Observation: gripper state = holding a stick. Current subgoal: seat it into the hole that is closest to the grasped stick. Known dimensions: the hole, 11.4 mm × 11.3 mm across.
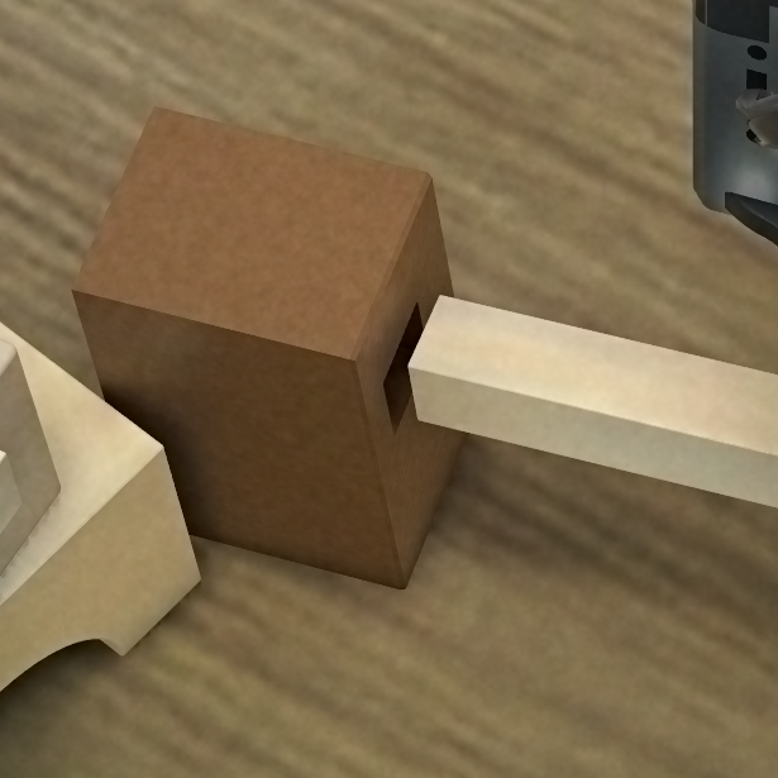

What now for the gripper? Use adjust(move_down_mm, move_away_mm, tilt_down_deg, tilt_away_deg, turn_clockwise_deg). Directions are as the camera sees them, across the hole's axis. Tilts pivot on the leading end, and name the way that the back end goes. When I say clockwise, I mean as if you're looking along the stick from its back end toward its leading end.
adjust(1.8, 3.3, 1, 2, -5)

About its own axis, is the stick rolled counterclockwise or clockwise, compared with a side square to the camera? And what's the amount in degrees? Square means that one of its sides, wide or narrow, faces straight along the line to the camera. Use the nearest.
33.5° clockwise
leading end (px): (428, 357)
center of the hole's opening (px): (405, 368)
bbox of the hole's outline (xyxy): [382, 300, 428, 436]
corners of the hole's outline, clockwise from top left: (417, 300), (428, 354), (394, 436), (382, 383)
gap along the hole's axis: 3.1 mm
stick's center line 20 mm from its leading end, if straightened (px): (599, 400)
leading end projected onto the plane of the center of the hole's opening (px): (402, 350)
